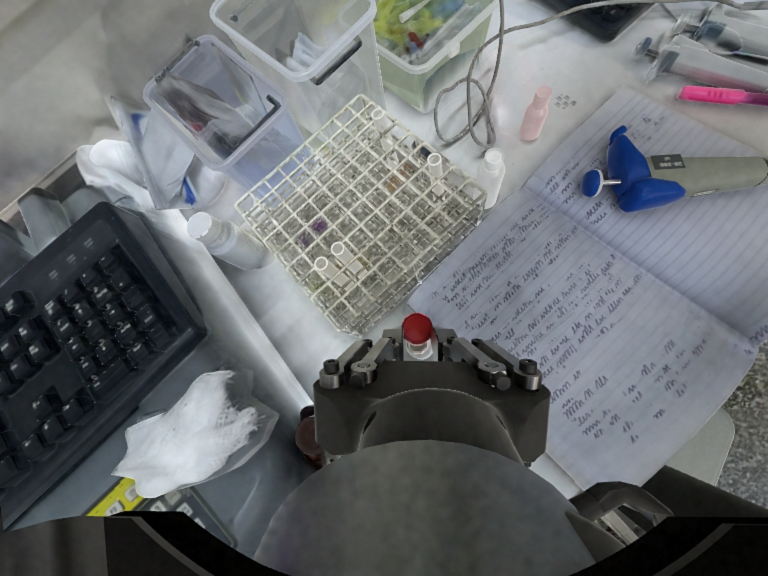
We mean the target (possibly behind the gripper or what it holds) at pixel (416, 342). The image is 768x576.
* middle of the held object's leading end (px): (416, 330)
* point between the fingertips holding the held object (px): (416, 328)
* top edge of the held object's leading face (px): (416, 315)
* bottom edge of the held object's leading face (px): (417, 345)
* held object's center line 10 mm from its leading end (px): (416, 328)
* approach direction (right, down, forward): [0.19, 0.25, 0.95]
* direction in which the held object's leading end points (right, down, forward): [0.08, 0.26, 0.96]
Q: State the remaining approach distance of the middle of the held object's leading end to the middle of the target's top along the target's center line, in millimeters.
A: Can't tell exactly from nearly end-on: probably 7 to 34 mm. A look from the side would settle it.
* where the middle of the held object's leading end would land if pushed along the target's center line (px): (418, 333)
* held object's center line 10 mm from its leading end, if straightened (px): (415, 328)
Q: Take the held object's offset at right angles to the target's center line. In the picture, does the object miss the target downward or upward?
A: It misses upward in the picture.
